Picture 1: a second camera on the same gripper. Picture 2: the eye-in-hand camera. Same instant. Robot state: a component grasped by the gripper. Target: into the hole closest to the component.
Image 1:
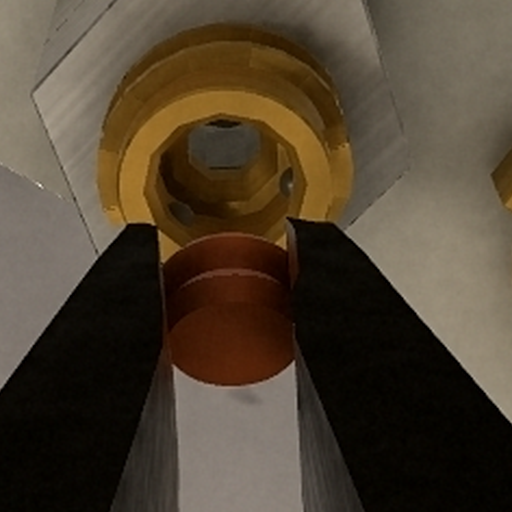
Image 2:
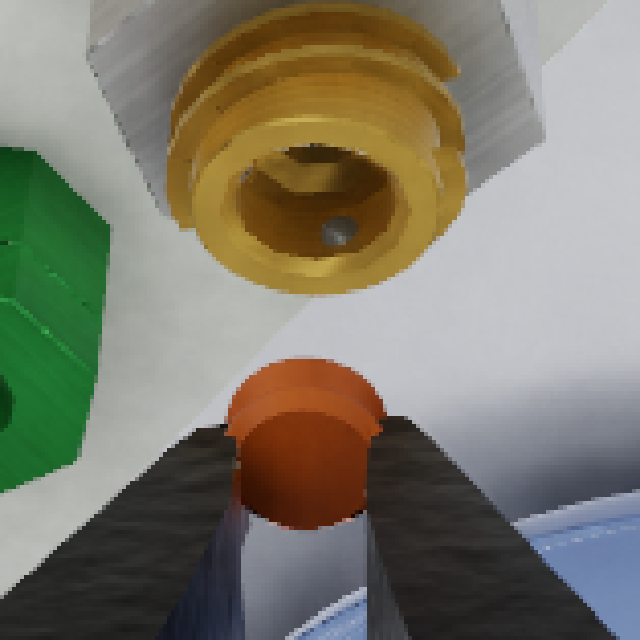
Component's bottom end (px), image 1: (230, 276)
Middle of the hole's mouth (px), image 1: (225, 188)
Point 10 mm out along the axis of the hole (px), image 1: (226, 240)
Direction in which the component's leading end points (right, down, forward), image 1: [-0.01, -0.69, 0.72]
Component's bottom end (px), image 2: (307, 418)
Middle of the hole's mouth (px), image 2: (314, 211)
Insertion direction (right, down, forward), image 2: [0.02, -0.67, 0.74]
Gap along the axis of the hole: 19.5 mm
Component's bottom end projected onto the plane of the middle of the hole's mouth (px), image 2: (312, 228)
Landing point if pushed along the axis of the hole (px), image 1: (227, 169)
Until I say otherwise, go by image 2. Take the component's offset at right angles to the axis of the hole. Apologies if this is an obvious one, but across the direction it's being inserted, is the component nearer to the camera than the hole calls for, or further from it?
further
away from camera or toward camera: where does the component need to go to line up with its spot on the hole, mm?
toward camera, 2.0 mm
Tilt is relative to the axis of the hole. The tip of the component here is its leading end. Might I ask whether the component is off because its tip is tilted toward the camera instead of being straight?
No
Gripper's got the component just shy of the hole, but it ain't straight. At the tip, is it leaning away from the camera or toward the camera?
Away
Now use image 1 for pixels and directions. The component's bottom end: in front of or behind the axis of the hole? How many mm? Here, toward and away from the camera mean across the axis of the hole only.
In front, 2.0 mm
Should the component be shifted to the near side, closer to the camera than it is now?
No
